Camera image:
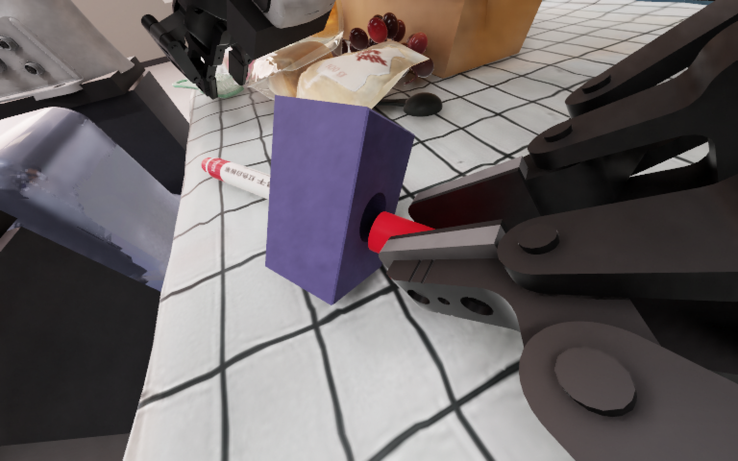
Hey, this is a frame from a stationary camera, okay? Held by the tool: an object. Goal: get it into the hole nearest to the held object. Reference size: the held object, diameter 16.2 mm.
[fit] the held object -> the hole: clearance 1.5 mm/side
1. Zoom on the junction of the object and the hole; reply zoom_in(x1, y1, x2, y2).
zoom_in(310, 170, 450, 310)
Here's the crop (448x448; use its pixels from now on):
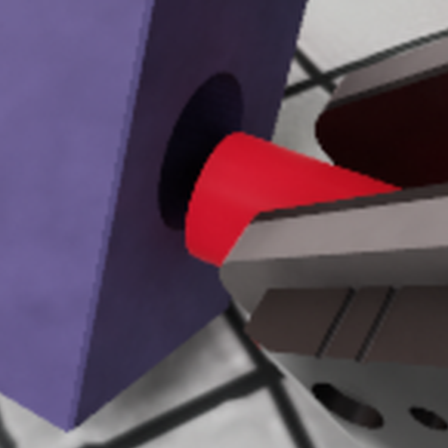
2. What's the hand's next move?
Move the object 4 mm toward the top of the picture and 6 mm to the near side. Then slide it straight in.
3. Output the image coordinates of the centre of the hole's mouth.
(203, 153)
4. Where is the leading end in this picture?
(218, 194)
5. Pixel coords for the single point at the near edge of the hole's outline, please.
(169, 138)
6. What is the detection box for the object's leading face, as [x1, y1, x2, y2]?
[184, 131, 249, 256]
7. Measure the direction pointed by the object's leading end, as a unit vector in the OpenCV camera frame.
[-0.86, -0.33, 0.39]
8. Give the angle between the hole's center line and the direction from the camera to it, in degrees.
67
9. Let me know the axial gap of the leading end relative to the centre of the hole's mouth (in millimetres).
1
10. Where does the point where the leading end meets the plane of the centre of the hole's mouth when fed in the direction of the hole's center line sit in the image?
(209, 191)
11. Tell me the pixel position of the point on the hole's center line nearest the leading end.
(213, 156)
